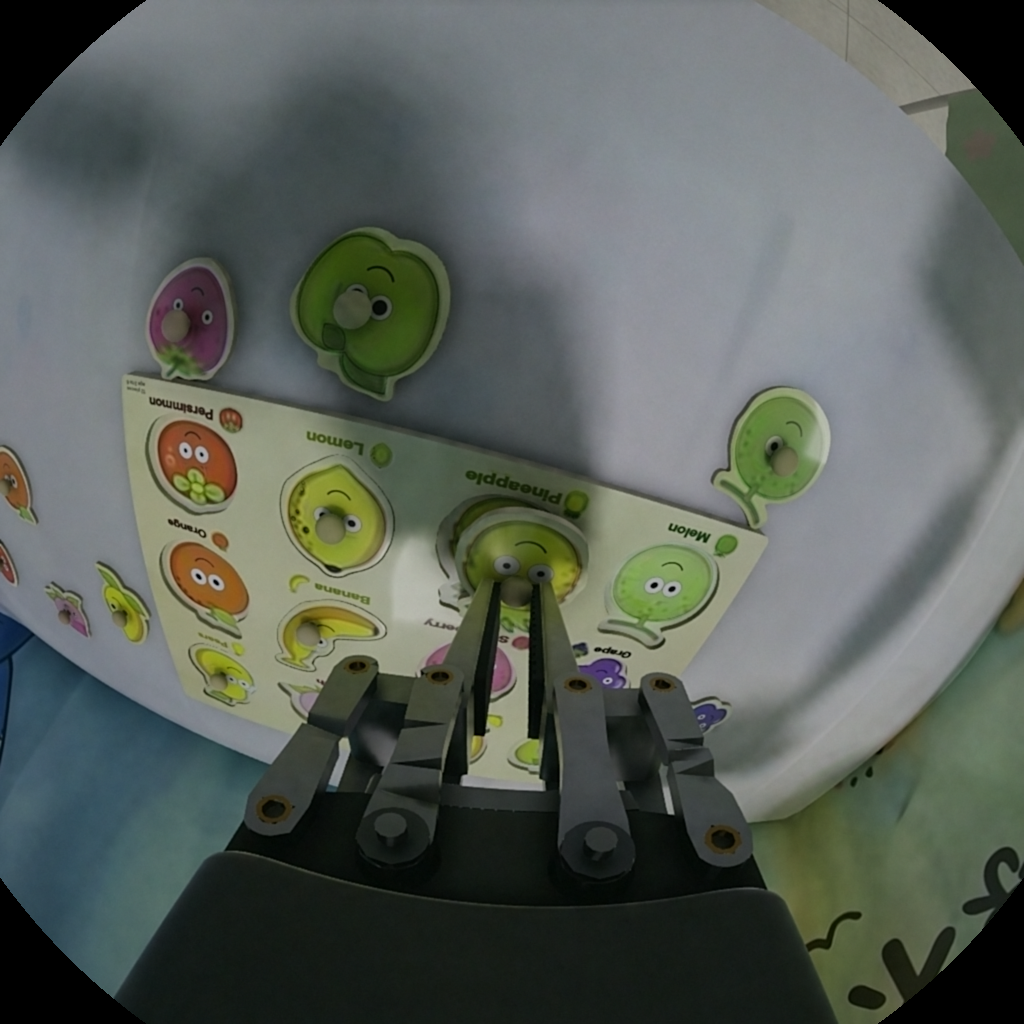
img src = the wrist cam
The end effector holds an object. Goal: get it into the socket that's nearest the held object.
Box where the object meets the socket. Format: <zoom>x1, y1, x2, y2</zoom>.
<zoom>360, 420, 670, 730</zoom>
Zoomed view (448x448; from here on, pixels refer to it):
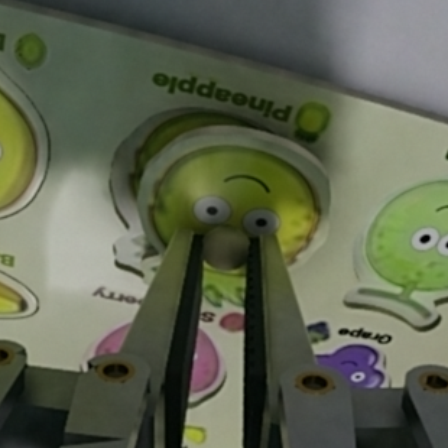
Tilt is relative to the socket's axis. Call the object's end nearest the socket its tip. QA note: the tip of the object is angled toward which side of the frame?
Right
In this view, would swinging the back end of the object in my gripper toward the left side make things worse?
Yes
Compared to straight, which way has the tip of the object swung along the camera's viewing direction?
Toward the camera
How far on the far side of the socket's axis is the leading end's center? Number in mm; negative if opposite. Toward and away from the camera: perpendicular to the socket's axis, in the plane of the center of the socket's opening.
-2.1
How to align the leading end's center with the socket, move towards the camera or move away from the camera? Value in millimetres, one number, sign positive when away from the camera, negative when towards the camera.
+2.1
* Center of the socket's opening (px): (195, 211)
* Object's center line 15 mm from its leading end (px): (226, 266)
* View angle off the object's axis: 42°
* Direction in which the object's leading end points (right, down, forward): [0.06, -0.55, 0.83]
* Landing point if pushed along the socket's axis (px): (228, 205)
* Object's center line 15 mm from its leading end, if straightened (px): (230, 262)
